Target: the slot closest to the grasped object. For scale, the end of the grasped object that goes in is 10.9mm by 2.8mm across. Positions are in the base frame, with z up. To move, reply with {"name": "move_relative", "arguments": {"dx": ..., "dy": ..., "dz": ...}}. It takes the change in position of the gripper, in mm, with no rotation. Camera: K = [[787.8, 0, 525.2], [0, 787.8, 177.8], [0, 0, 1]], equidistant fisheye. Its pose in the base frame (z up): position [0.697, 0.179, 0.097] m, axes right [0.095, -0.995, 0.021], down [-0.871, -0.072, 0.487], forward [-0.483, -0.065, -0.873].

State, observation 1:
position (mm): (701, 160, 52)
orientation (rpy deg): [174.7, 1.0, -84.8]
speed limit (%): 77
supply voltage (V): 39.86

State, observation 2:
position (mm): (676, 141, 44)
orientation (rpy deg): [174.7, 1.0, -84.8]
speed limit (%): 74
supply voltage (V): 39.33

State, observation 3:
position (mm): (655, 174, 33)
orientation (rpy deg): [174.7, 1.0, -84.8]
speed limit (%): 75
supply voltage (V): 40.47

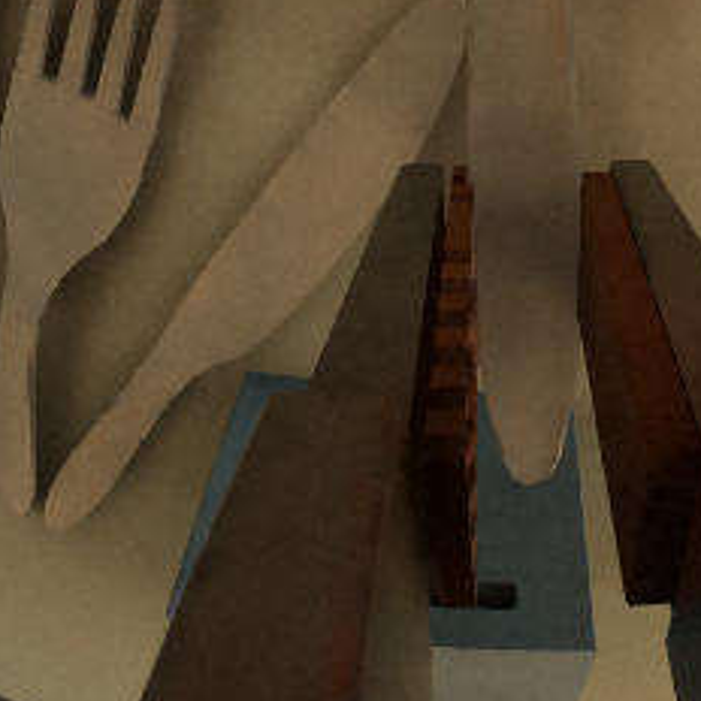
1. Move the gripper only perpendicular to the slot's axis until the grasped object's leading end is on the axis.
{"name": "move_relative", "arguments": {"dx": 0, "dy": 6, "dz": 3}}
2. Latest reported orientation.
[174.7, 1.0, -84.8]
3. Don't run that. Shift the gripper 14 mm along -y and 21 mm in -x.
{"name": "move_relative", "arguments": {"dx": -21, "dy": -14, "dz": 0}}
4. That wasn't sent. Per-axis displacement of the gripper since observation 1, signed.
(-46, 14, -19)
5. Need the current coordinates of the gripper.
(655, 174, 33)
